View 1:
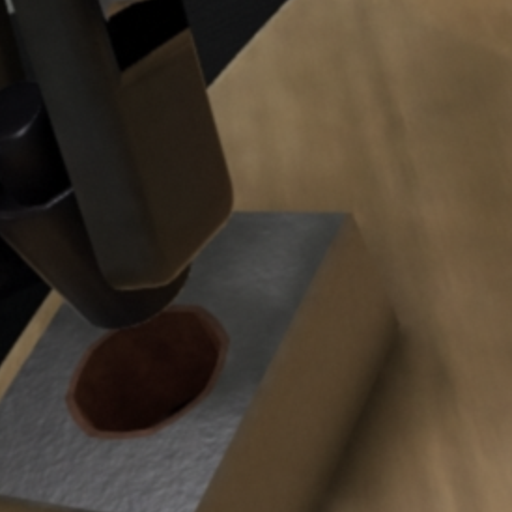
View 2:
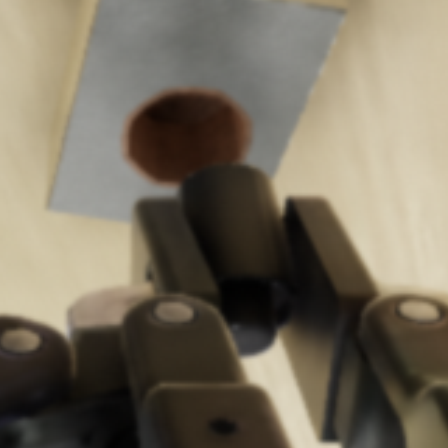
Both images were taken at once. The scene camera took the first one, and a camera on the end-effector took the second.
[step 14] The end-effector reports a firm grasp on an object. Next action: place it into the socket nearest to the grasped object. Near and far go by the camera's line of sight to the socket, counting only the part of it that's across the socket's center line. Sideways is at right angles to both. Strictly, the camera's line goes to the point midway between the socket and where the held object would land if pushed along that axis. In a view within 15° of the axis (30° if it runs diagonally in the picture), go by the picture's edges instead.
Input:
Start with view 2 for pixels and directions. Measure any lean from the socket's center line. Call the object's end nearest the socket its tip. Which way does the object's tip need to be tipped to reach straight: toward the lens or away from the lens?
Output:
Away from the lens, by 9°.
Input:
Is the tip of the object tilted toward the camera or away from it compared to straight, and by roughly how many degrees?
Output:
Toward the camera, 9°
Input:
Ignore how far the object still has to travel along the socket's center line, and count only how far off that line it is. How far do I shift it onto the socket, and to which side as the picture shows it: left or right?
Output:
5 mm to the left
